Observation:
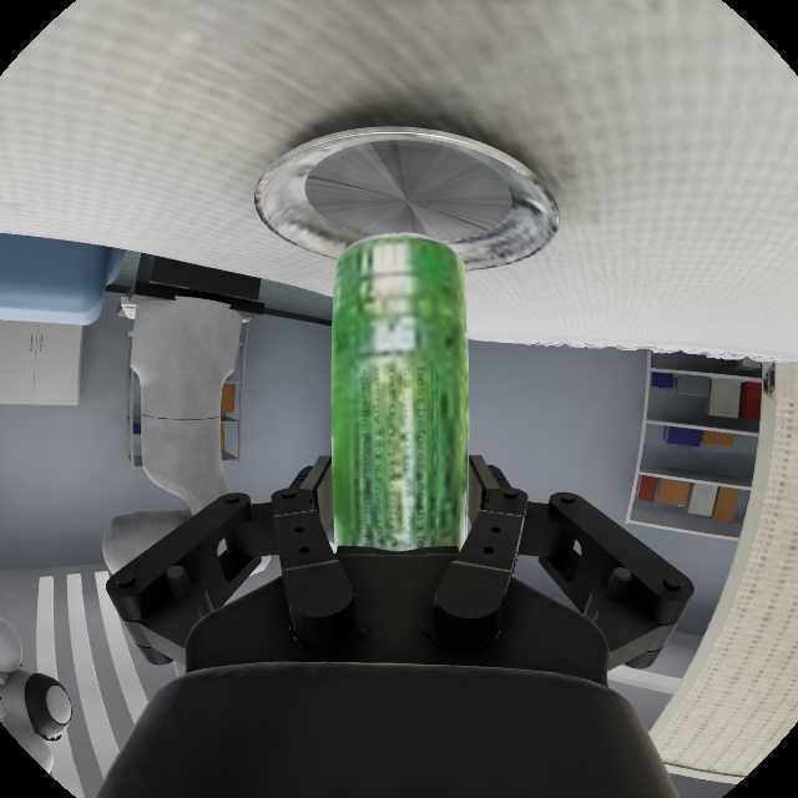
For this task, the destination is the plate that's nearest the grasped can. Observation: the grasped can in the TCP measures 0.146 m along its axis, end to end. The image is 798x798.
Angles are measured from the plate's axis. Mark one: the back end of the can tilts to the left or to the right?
right
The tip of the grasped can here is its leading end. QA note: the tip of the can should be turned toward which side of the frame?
Right
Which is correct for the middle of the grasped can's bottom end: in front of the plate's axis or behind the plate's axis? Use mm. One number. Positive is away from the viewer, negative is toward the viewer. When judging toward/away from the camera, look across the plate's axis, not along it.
1
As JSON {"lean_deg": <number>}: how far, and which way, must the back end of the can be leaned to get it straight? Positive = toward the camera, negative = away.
{"lean_deg": -4.6}
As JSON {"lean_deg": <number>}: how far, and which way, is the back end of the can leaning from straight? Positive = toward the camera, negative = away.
{"lean_deg": 4.6}
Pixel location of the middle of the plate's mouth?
(405, 226)
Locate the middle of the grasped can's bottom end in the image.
(399, 257)
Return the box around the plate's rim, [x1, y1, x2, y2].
[260, 137, 552, 271]
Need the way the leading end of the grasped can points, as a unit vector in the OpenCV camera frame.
[-0.01, -1.00, 0.03]
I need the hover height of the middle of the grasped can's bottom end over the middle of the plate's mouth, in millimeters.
15
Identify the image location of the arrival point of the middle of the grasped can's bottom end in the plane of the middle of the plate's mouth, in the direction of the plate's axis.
(402, 227)
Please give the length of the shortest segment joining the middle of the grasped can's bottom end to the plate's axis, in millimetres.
2
